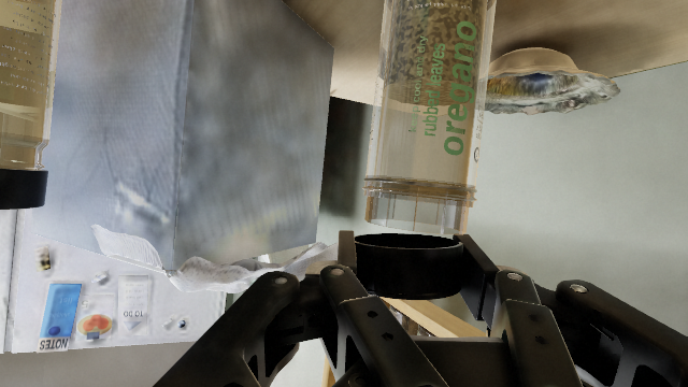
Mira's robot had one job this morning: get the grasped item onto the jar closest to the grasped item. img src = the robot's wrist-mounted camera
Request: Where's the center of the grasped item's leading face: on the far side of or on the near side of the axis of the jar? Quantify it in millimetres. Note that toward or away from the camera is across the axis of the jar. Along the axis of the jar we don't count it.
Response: Unclear from this view: probably between 13.0 mm to the near side and 8.0 mm to the far side. I'd look again from closer, or from another side.
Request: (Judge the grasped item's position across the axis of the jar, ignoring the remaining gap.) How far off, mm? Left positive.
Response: 3.3 mm
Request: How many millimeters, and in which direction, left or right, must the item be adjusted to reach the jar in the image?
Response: 3.3 mm, right
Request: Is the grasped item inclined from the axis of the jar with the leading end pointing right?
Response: no
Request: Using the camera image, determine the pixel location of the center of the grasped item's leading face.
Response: (404, 239)
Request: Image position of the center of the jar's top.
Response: (413, 226)
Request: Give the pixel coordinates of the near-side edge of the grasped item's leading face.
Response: (403, 248)
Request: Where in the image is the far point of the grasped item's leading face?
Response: (405, 233)
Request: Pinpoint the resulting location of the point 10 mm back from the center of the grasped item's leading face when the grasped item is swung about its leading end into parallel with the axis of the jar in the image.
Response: (402, 261)
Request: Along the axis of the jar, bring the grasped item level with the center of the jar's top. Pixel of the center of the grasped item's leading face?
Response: (406, 224)
